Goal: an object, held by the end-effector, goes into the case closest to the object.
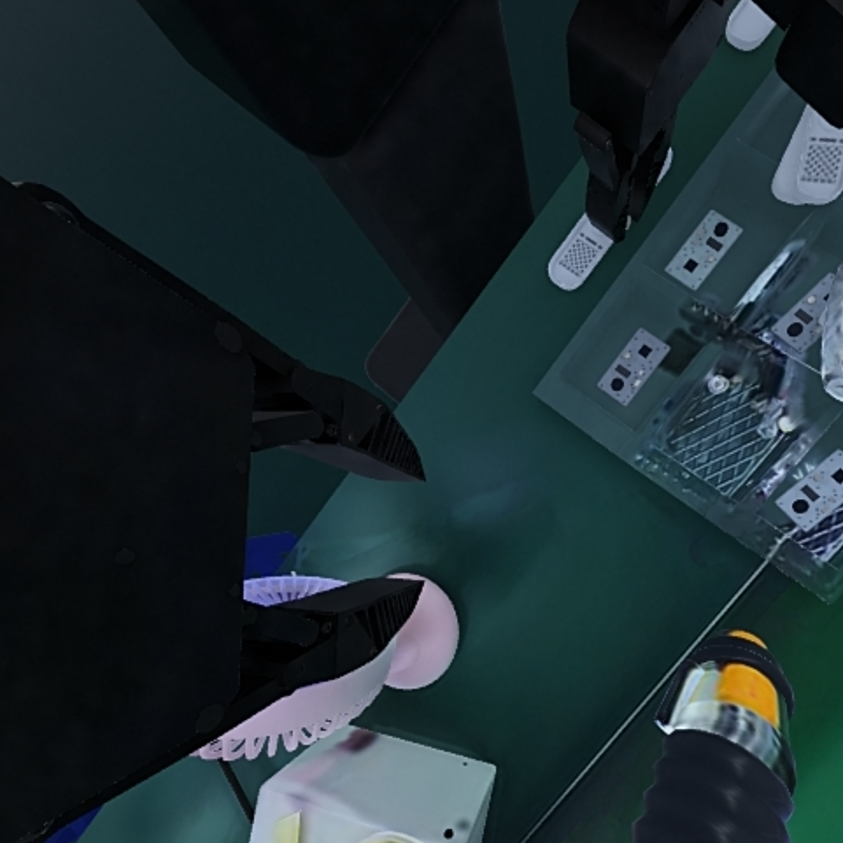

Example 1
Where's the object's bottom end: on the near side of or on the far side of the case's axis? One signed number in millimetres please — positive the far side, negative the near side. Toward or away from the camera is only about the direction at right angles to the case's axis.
-9.7
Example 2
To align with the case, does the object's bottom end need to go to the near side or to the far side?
far side
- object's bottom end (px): (620, 222)
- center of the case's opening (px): (608, 212)
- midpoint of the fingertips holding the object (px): (619, 221)
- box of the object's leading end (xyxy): [609, 212, 630, 232]
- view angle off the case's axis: 41°
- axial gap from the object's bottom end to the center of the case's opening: 0.6 mm
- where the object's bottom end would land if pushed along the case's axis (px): (619, 223)
